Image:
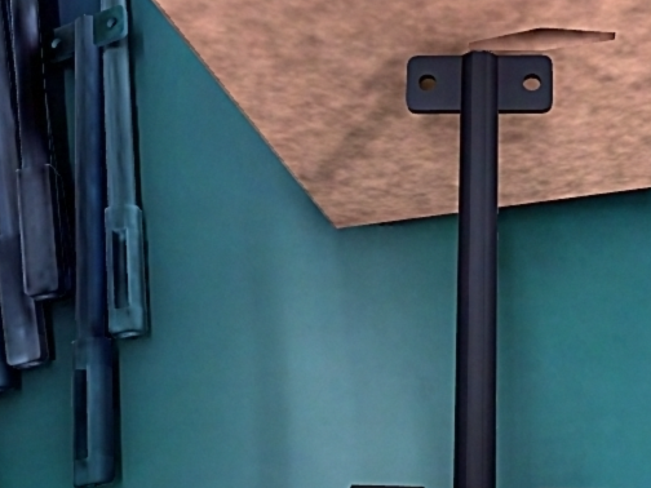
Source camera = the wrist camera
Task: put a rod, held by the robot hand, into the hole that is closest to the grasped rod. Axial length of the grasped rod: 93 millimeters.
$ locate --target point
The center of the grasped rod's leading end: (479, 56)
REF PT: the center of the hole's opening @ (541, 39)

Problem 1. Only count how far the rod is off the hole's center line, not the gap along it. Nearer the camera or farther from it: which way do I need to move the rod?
Farther from it.
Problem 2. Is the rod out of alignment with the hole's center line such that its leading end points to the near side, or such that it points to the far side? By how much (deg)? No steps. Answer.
near side, 8.6°
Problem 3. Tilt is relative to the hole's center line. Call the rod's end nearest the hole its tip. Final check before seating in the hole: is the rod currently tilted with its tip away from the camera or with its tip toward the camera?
It is tilted with its tip 8.6° toward the camera.
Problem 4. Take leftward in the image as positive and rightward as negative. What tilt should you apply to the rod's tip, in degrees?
5.4°
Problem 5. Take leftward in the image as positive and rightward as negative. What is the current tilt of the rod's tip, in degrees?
-5.4°
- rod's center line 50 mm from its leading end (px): (474, 466)
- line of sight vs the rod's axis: 60.5°
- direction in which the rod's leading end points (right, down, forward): [0.00, -0.98, 0.21]
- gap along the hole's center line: 3.2 mm
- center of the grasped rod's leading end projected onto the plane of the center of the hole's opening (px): (477, 35)
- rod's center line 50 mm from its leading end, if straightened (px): (513, 460)
